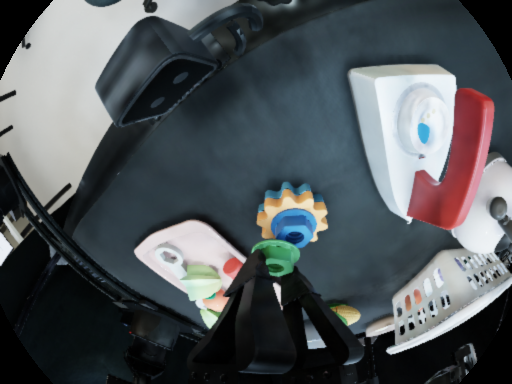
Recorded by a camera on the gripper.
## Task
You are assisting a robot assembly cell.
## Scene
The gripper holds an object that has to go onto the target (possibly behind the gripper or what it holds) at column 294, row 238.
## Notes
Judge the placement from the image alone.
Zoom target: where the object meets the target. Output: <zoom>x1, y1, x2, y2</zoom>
<zoom>220, 160, 350, 290</zoom>
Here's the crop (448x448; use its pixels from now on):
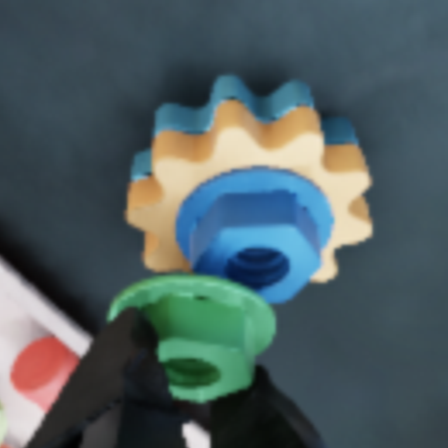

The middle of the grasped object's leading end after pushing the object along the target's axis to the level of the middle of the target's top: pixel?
(192, 299)

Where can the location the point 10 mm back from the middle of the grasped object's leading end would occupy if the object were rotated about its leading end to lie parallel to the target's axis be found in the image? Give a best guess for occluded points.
(190, 361)

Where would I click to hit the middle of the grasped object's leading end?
(192, 321)

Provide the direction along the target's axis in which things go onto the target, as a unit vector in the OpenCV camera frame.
[0.09, -0.58, 0.81]

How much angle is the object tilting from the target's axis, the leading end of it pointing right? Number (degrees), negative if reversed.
2.9

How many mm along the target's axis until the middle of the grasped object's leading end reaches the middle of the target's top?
6 mm

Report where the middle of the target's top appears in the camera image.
(258, 268)

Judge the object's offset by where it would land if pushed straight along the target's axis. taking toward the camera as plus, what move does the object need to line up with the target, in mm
+9 mm

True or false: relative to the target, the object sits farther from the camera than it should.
True

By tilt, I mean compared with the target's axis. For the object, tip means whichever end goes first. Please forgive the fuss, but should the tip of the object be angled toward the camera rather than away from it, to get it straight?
No

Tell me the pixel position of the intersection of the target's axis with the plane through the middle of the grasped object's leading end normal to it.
(259, 291)
